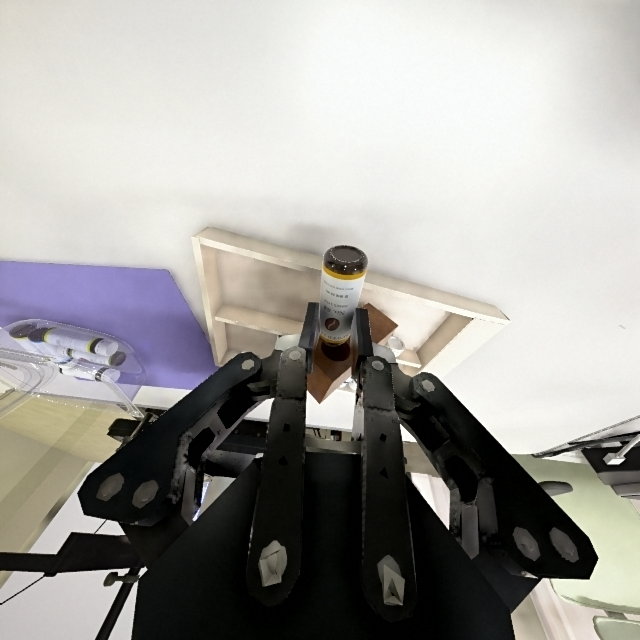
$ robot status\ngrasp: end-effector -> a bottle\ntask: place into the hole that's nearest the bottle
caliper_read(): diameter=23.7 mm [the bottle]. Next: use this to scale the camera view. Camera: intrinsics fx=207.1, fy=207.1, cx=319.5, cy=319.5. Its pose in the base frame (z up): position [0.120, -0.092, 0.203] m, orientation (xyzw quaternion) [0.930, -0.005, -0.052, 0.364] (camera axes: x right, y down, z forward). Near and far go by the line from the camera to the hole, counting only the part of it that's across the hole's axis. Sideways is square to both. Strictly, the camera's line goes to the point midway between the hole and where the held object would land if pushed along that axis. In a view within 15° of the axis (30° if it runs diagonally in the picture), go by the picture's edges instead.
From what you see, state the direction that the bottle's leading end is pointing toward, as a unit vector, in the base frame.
[-0.11, -0.99, -0.07]
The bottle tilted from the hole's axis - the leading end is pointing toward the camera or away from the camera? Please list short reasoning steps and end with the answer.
Leading end at (332, 338)
50 mm back along its center line: (341, 284)
If it were straight, that would be at (357, 284)
The difference has a component of 5.3 px toward the camera
At about 0.9 px/mm, that's 5.3 / 0.9 = 5.9 mm
Its rear end leans asin(5.9 / 50) = 7° that way, so its leading end points away from the camera
Final answer: Away
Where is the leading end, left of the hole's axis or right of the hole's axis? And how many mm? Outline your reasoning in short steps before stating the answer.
Leading end at (332, 338), hole at (335, 348)
Gap along the axis ≈ 8.8 mm
Pushed straight in, it lands at (329, 345)
Its miss has a component of 7.0 px left
Scale that way ≈ 1.29 px/mm
Offset = 7.0 / 1.29 = 5.4 mm
Final answer: 5.4 mm left
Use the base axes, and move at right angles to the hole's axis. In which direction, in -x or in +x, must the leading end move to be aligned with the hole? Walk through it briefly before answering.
Move right ≈ 5.4 mm, along [0.91, -0.29, 0.29]
Move away from the camera ≈ 0.4 mm, along [0.28, -0.09, -0.96]
x: 5.4 × 0.91 + 0.4 × 0.28 = 5.0 mm
Final answer: +x
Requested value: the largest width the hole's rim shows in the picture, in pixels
32
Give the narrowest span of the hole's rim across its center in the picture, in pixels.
23
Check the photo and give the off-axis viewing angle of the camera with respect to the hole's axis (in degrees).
42
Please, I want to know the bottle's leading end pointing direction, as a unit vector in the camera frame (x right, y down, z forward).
[-0.06, 0.68, 0.73]
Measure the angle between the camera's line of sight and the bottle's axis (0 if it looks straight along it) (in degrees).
39
